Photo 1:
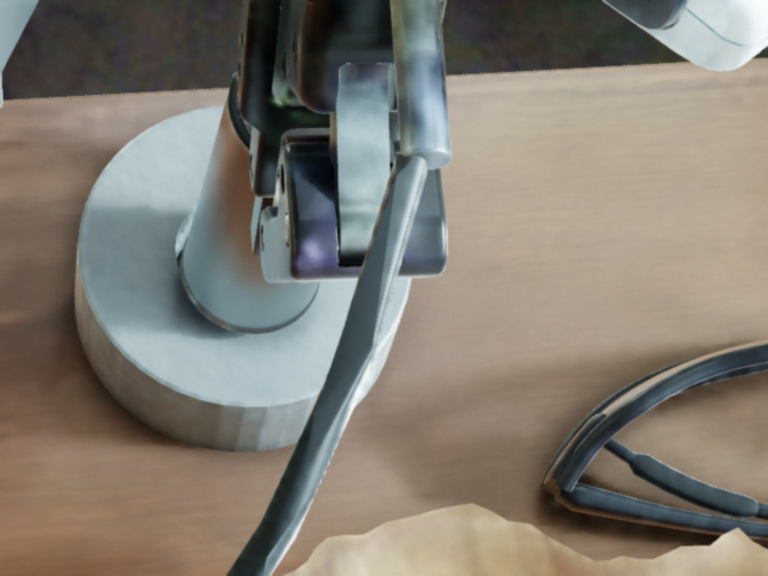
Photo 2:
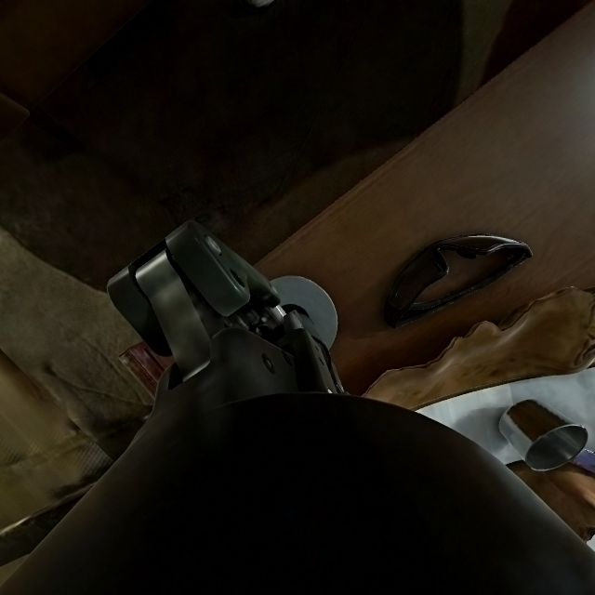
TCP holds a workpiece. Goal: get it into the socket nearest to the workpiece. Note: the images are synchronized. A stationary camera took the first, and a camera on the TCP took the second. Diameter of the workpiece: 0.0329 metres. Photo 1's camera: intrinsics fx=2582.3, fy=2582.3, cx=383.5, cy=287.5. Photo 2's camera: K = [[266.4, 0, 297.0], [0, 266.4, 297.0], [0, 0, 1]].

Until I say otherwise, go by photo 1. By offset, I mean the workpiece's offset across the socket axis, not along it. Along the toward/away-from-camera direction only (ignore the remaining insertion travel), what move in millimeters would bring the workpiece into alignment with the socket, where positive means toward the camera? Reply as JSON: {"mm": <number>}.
{"mm": -7}
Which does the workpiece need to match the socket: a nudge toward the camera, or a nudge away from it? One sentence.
It needs a nudge away from the camera.
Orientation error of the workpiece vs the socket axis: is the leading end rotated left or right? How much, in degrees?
Left, 3°
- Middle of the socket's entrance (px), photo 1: (246, 250)
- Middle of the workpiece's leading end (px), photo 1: (250, 270)
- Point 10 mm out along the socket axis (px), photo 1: (250, 232)
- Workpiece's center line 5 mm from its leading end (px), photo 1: (253, 261)
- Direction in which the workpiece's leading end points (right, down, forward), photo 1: [-0.19, 0.42, 0.89]
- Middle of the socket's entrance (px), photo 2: (290, 323)
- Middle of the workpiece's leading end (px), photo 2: (295, 332)
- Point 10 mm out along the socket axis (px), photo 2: (290, 326)
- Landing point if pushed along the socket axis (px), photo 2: (295, 330)
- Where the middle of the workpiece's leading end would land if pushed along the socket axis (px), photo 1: (248, 278)
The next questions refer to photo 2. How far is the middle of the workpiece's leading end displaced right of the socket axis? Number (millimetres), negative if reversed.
4
